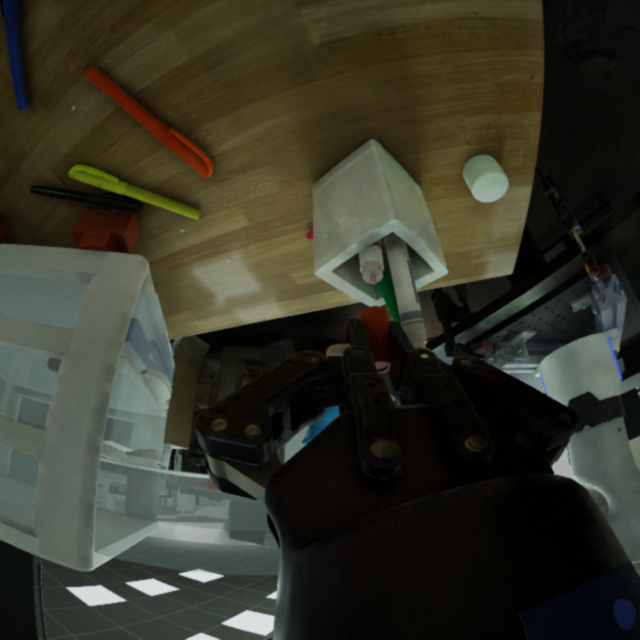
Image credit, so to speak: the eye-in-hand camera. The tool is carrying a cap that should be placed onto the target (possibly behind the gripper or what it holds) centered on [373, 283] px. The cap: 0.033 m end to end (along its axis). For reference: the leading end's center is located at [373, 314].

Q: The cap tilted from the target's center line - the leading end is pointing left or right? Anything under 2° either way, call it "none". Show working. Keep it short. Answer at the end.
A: Leading end at [373, 314]
30 mm back along its center line: [378, 362]
If it were straight, that would be at [379, 365]
The difference has a component of 0.5 px left
At about 1.98 px/mm, that's 0.5 / 1.98 = 0.3 mm
Its rear end leans asin(0.3 / 30) = 1° that way, so its leading end points right
So: none
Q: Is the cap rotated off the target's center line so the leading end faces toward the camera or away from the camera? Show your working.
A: If it were straight, the cap would be seen about 60° from end-on
It's seen about 53° from end-on
Its rear end leans 60 - 53 = 7° toward the camera, so its leading end points away from the camera
So: away
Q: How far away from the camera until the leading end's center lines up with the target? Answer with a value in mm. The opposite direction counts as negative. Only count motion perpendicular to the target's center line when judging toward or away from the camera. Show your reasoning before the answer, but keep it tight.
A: Leading end at [373, 314], target at [373, 283]
Gap along the axis ≈ 18.7 mm
Pushed straight on, it lands at [370, 287]
Its miss has a component of 3.6 px away from the camera
Scale that way ≈ 1.01 px/mm
Offset = 3.6 / 1.01 = 3.6 mm
So: -3.6
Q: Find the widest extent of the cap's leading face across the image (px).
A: 29
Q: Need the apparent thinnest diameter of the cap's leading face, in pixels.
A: 18
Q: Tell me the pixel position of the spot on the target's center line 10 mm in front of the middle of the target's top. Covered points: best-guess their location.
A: [375, 297]
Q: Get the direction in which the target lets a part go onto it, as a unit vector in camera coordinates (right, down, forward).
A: [-0.01, -0.87, 0.50]
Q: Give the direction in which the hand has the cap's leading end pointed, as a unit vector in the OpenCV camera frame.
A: [0.02, -0.80, 0.60]
